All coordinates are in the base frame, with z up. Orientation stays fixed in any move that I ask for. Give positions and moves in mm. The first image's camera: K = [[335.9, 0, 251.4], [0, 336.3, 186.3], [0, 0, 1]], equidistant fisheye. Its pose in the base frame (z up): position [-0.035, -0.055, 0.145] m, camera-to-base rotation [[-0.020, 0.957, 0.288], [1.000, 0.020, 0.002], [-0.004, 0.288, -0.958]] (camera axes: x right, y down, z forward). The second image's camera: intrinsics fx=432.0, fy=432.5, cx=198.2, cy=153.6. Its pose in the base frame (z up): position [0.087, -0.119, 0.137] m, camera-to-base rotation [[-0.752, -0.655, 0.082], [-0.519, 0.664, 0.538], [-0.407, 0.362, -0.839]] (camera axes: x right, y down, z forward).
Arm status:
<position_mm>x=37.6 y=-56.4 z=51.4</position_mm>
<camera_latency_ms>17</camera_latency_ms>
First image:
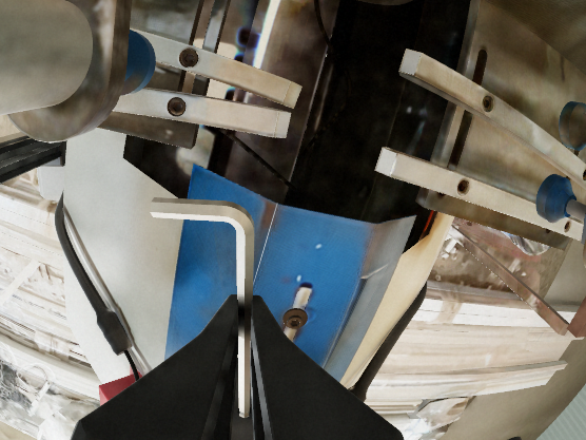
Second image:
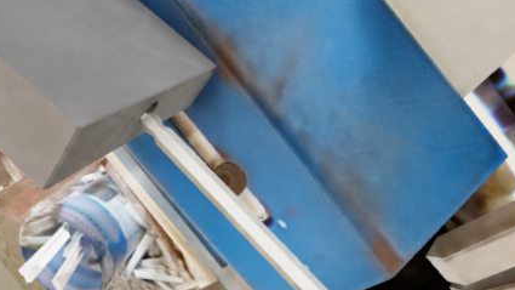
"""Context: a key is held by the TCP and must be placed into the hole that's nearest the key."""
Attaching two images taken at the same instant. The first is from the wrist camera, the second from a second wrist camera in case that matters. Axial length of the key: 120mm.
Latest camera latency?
17 ms
